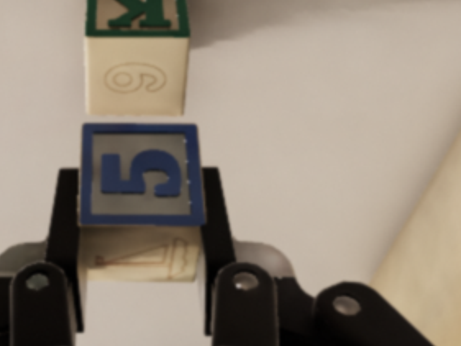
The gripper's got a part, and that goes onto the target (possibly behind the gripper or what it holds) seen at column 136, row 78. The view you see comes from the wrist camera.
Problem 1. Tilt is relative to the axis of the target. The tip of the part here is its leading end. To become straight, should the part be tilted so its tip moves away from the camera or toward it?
It should be tilted so its tip moves away from the camera.
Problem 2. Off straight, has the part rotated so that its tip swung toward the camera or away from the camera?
Toward the camera
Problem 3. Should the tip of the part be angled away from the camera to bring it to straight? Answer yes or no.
yes
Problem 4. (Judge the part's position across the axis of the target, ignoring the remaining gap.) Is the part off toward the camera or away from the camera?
away from the camera
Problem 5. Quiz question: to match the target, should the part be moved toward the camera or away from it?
Toward it
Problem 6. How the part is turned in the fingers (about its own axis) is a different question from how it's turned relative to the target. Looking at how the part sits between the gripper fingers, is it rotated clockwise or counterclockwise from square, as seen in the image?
Clockwise
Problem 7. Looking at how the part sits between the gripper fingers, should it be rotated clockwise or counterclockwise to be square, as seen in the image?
Counterclockwise
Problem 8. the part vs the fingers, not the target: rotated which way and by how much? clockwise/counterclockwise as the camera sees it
clockwise, 2°
